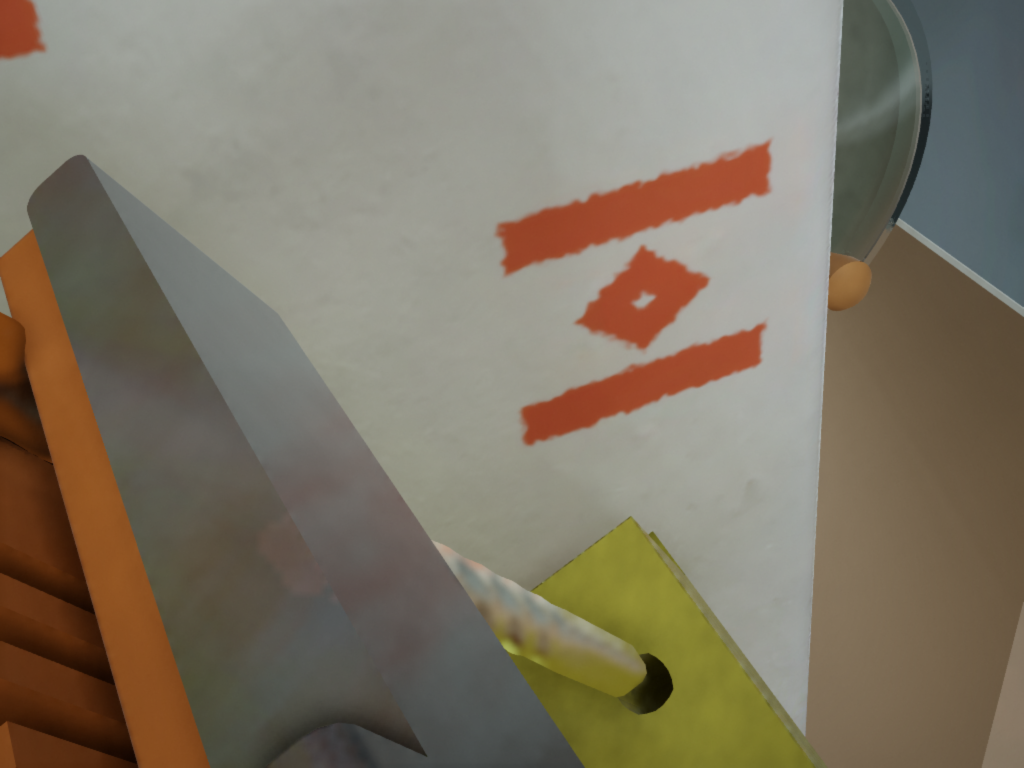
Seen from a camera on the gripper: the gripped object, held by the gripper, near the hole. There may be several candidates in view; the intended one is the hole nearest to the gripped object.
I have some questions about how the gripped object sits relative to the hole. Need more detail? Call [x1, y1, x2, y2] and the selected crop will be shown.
[530, 548, 750, 768]
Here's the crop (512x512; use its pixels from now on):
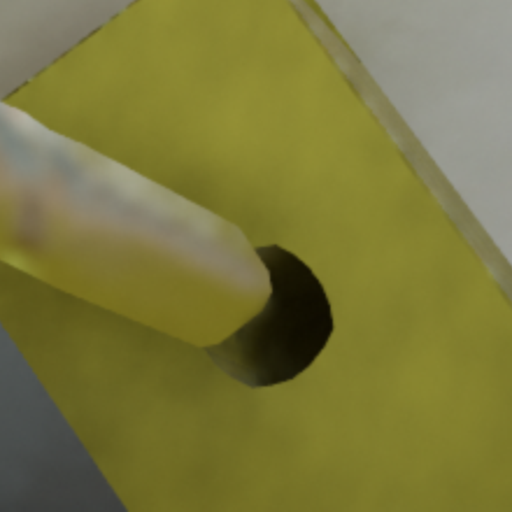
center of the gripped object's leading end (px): (217, 285)
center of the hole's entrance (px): (264, 315)
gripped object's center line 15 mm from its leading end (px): (110, 233)
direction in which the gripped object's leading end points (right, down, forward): [0.39, 0.35, 0.85]
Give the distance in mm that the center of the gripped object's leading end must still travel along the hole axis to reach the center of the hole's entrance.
Unclear when looking along the axis: roughly 6 to 23 mm. A look from the side would settle it.
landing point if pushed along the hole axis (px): (302, 334)
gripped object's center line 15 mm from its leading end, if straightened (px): (138, 239)
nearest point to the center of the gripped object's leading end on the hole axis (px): (175, 264)
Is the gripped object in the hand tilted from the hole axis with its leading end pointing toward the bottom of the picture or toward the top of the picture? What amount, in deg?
down, 1 degree
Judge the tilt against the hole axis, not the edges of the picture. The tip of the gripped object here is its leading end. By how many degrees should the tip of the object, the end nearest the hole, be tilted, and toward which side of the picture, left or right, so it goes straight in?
5° to the left
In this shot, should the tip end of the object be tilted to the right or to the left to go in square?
It should be tilted to the left.
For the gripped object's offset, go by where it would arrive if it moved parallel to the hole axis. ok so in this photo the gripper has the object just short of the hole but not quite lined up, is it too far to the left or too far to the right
too far to the right
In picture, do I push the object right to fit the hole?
No
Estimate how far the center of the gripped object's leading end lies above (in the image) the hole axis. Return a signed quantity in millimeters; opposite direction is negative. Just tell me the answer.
-1
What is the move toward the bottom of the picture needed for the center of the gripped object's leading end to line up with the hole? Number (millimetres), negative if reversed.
-1
